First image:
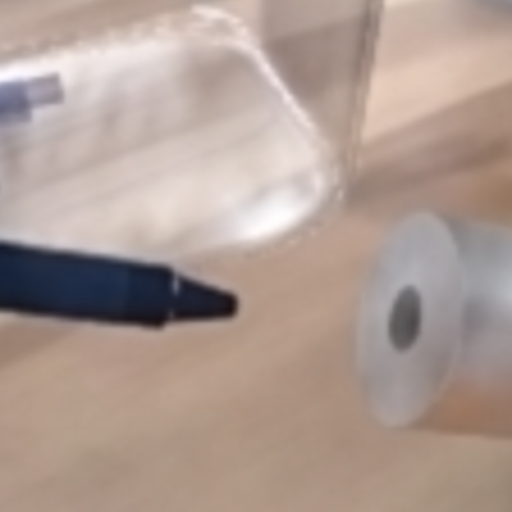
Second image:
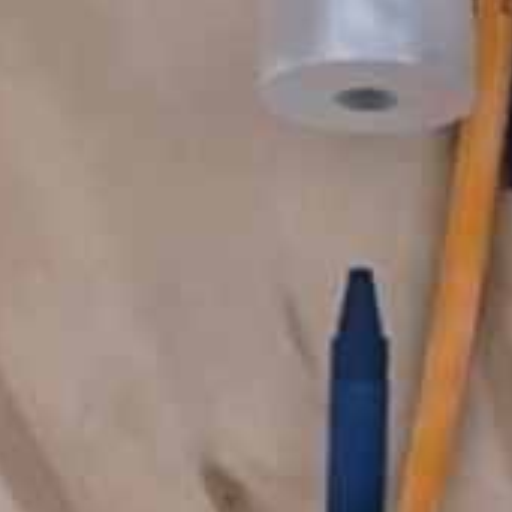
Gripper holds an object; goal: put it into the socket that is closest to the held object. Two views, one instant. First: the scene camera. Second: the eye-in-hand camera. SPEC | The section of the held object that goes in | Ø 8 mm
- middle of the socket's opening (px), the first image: [405, 318]
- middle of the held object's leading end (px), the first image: [236, 306]
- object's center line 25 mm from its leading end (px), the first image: [36, 280]
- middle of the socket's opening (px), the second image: [366, 100]
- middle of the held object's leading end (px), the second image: [360, 267]
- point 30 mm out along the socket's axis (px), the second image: [362, 322]
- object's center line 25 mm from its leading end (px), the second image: [357, 458]
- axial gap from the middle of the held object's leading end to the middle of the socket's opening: 22.7 mm
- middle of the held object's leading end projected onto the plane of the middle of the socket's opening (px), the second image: [362, 105]
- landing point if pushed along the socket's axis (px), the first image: [398, 330]
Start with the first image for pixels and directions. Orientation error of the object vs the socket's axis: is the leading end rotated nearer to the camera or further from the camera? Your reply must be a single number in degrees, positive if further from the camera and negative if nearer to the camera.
1
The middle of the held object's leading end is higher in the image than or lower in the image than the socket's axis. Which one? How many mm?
lower, 1.6 mm
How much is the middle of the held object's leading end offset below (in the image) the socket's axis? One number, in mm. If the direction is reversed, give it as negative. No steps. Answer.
1.6
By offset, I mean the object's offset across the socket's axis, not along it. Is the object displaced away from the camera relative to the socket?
Yes
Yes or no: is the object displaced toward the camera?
No
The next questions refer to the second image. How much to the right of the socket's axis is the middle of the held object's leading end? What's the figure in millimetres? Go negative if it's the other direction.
-0.5
